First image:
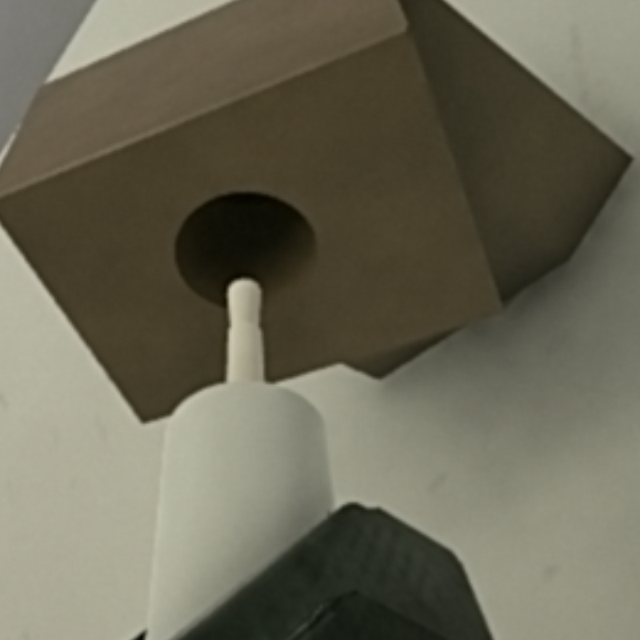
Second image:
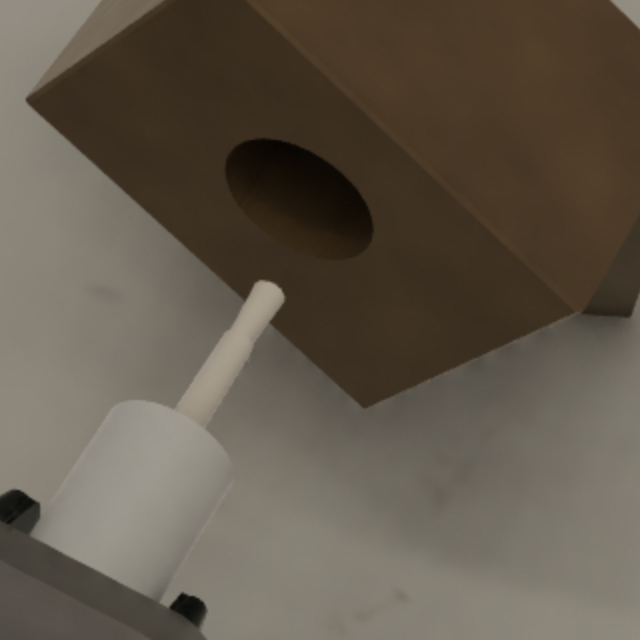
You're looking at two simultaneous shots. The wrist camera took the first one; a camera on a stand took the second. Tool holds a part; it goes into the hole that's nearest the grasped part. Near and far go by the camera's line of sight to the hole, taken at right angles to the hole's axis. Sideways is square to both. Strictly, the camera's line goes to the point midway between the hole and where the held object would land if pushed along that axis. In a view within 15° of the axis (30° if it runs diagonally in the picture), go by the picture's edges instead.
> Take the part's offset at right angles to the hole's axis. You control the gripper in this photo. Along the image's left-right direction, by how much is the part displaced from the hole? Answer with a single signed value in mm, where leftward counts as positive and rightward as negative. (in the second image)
-3.1 mm

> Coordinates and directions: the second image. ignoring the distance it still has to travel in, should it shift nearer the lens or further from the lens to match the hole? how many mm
further from the lens, 3.9 mm

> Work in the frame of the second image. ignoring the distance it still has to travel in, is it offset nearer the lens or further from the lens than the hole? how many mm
nearer the lens, 3.9 mm

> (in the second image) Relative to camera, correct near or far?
Far
